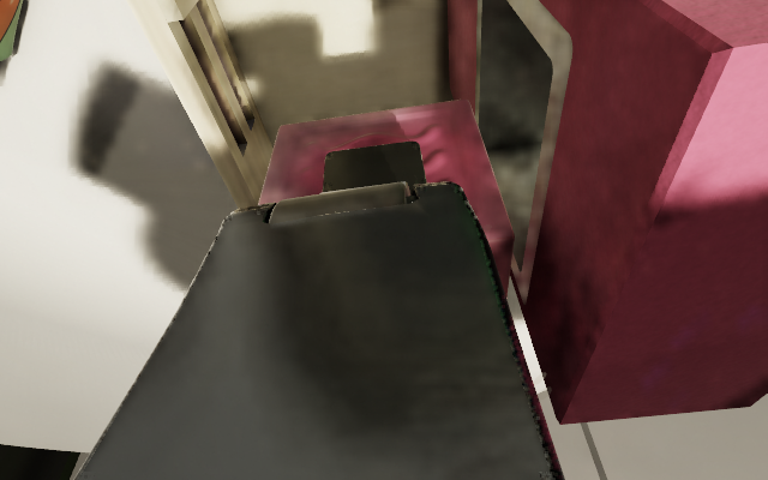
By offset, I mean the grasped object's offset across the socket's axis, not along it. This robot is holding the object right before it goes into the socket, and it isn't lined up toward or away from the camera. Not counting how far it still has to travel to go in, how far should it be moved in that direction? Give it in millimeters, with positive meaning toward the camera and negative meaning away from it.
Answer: +5 mm

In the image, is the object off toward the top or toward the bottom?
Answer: Bottom

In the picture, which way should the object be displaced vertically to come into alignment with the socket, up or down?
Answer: Up

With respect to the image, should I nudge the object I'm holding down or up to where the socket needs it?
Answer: up
